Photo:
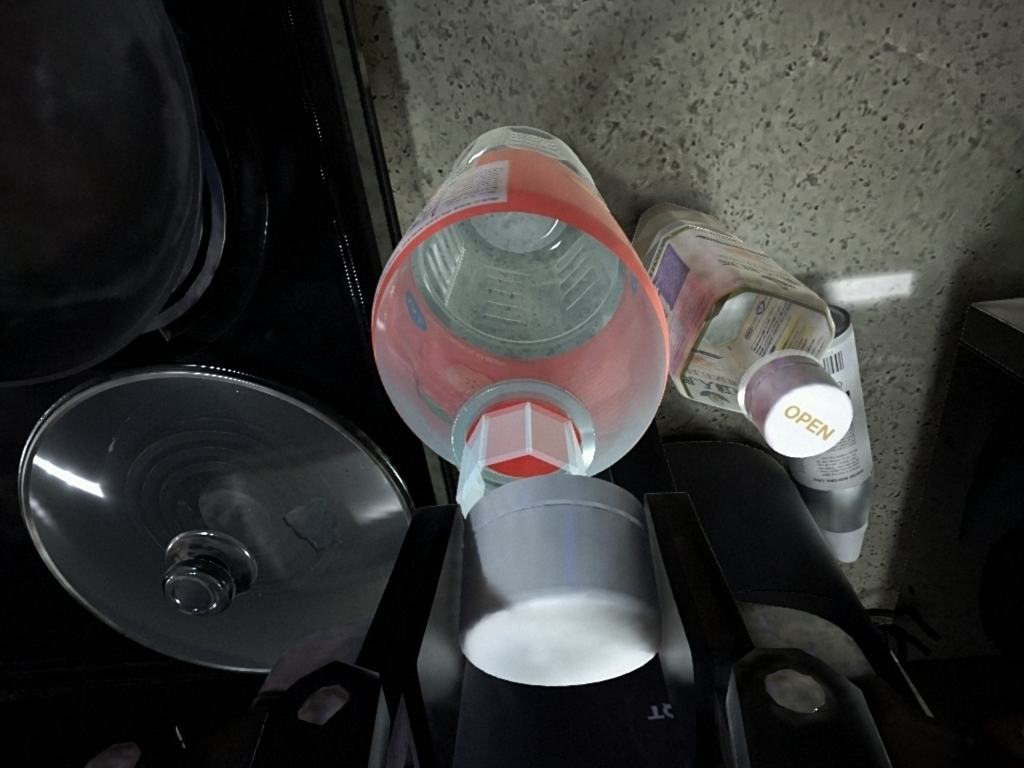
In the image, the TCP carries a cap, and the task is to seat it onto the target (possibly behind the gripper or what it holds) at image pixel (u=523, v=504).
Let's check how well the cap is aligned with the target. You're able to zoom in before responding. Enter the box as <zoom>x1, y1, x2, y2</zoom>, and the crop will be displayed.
<zoom>330, 230, 750, 650</zoom>
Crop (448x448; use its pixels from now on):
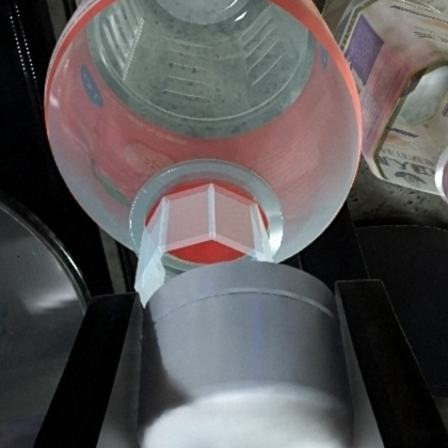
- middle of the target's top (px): [206, 292]
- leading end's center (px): [240, 319]
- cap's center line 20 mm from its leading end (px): [249, 444]
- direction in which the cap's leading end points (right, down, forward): [-0.01, -0.68, 0.74]
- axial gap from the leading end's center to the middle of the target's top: 0.0121 m
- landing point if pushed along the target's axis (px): [236, 273]
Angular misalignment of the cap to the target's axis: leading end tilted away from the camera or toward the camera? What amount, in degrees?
toward, 15°
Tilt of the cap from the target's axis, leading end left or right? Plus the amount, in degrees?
left, 1°
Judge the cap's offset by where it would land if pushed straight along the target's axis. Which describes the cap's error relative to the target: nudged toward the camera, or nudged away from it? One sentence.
It's nudged toward the camera.
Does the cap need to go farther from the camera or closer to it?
Farther from the camera, by 4.1 mm.
